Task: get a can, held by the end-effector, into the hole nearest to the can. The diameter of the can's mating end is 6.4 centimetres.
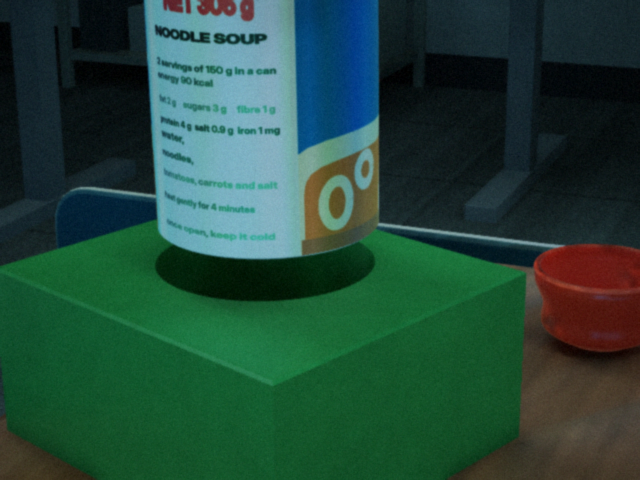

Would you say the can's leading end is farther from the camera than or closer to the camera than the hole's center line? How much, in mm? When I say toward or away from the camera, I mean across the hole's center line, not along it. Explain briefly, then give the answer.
Leading end at (268, 221), hole at (265, 260)
Gap along the axis ≈ 13.4 mm
Pushed straight in, it lands at (269, 265)
Its miss has a component of 4.7 px closer to the camera
Scale that way ≈ 1.17 px/mm
Offset = 4.7 / 1.17 = 4.0 mm
=> 4.0 mm closer

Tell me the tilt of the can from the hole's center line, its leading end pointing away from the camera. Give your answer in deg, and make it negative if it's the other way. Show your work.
Leading end at (268, 221)
50 mm back along its center line: (263, 51)
If it were straight, that would be at (264, 50)
The difference has a component of 0.2 px closer to the camera
At about 0.69 px/mm, that's 0.2 / 0.69 = 0.3 mm
Its back end leans asin(0.3 / 50) = 0° that way
=> 0
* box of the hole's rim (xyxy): [155, 225, 375, 301]
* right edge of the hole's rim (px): (374, 258)
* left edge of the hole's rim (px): (155, 263)
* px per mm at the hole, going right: 3.4
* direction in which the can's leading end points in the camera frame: [0.02, 0.94, 0.33]
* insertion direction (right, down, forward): [0.01, 0.94, 0.33]
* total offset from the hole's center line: 4.2 mm
